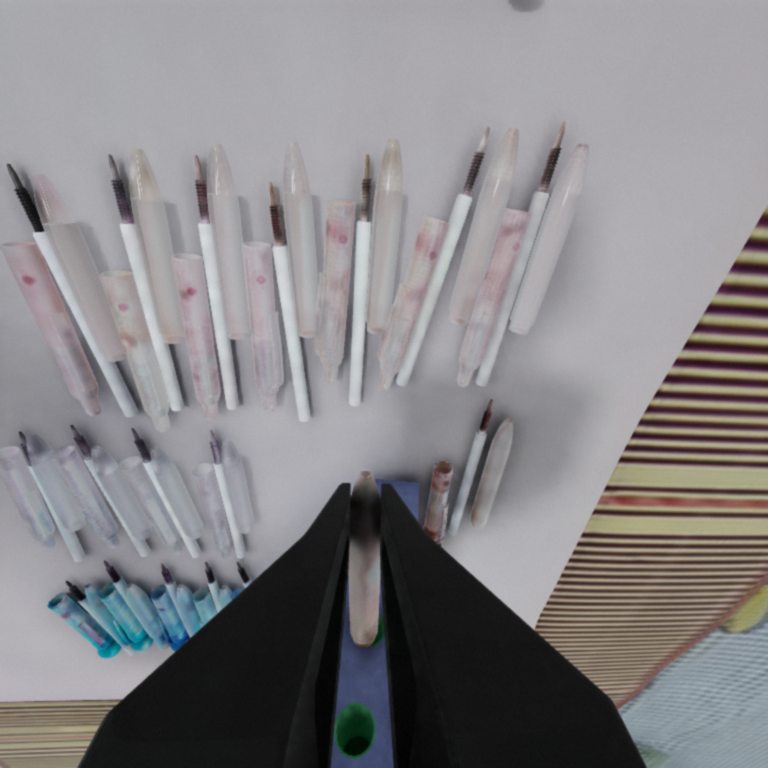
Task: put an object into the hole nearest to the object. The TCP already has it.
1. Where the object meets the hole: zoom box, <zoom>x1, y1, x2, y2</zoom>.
<zoom>280, 580, 410, 710</zoom>
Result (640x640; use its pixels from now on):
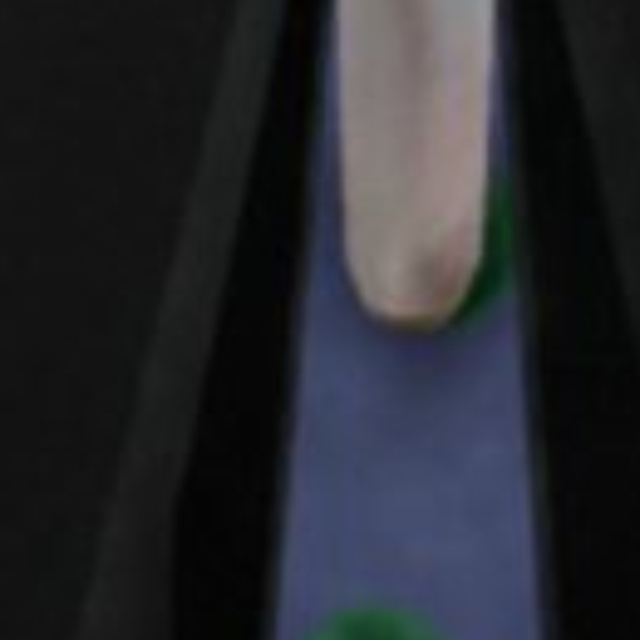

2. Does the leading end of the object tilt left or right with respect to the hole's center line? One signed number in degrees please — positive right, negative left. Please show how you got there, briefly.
Leading end at (413, 269)
30 mm back along its center line: (415, 52)
If it were straight, that would be at (404, 66)
The difference has a component of 11.0 px right
At about 13.78 px/mm, that's 11.0 / 13.78 = 0.8 mm
Its rear end leans asin(0.8 / 30) = 2° that way, so its leading end points left
=> -2

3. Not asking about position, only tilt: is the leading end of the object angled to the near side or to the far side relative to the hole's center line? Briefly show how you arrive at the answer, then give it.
If it were straight, the object would be seen about 24° from end-on
It's seen about 26° from end-on
Its rear end leans 26 - 24 = 2° to the far side, so its leading end points to the near side
=> near side

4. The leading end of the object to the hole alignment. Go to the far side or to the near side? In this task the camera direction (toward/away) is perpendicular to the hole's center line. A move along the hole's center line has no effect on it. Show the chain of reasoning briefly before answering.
Leading end at (413, 269), hole at (437, 237)
Gap along the axis ≈ 1.8 mm
Pushed straight in, it lands at (414, 280)
Its miss has a component of 41.0 px to the near side
Scale that way ≈ 13.45 px/mm
Offset = 41.0 / 13.45 = 3.0 mm
=> far side

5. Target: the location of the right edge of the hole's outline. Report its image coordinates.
(512, 230)

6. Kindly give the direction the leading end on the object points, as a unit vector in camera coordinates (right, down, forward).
[-0.03, 0.87, 0.49]

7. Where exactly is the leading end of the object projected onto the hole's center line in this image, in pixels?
(436, 226)
